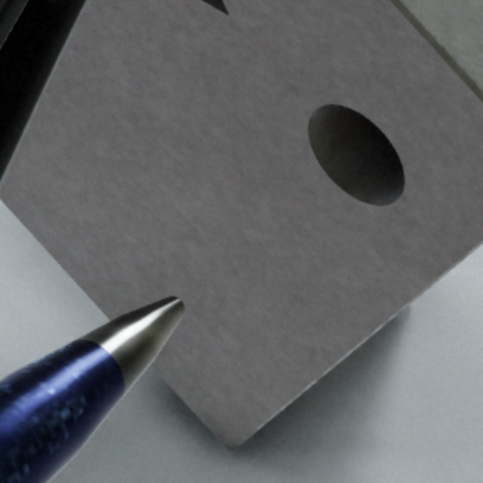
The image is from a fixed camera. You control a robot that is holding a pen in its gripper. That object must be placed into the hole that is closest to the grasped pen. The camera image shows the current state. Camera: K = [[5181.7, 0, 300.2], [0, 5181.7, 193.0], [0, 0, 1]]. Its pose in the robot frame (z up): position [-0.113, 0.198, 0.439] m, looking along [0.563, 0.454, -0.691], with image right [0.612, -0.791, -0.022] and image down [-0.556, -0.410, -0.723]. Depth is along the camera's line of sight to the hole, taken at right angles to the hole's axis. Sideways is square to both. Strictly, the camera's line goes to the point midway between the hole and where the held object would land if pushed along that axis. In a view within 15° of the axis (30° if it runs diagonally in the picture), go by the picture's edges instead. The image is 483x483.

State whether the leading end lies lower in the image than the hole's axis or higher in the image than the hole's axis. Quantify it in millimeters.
higher, 1.0 mm
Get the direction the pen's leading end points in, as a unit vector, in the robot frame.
[0.98, 0.06, -0.17]
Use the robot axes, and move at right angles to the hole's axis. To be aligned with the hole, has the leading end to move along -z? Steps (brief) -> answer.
Move down in the image ≈ 1.0 mm, along [0.00, -0.84, -0.55]
Move farther from the camera ≈ 7.7 mm, along [0.00, 0.55, -0.84]
z: 1.0 × -0.55 + 7.7 × -0.84 = -7.0 mm
So: yes
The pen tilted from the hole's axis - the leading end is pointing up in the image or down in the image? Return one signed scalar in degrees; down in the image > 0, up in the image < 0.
+2
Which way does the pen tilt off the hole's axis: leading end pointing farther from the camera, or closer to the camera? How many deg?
farther, 10°
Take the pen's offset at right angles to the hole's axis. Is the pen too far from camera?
No
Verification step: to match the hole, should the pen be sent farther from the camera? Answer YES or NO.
YES
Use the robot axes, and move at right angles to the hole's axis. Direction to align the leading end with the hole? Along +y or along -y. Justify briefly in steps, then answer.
Move down in the image ≈ 1.0 mm, along [0.00, -0.84, -0.55]
Move farther from the camera ≈ 7.7 mm, along [0.00, 0.55, -0.84]
y: 1.0 × -0.84 + 7.7 × 0.55 = 3.4 mm
So: +y
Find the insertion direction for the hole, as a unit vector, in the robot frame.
[1.00, 0.00, 0.00]
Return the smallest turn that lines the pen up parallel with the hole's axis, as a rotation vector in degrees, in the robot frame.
[0, -10, -4]
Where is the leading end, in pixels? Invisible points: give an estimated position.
(175, 306)
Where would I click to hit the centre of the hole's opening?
(356, 155)
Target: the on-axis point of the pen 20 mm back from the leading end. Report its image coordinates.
(58, 401)
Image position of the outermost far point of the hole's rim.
(330, 178)
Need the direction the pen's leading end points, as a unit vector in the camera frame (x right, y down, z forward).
[0.56, -0.45, 0.70]
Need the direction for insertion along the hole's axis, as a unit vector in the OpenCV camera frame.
[0.61, -0.56, 0.56]
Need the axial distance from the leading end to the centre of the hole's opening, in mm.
34.3 mm
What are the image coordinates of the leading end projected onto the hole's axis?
(152, 341)
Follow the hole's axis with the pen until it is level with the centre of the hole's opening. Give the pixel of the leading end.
(381, 120)
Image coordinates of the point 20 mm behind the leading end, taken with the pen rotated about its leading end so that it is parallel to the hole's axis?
(48, 421)
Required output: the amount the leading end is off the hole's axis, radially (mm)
7.8 mm
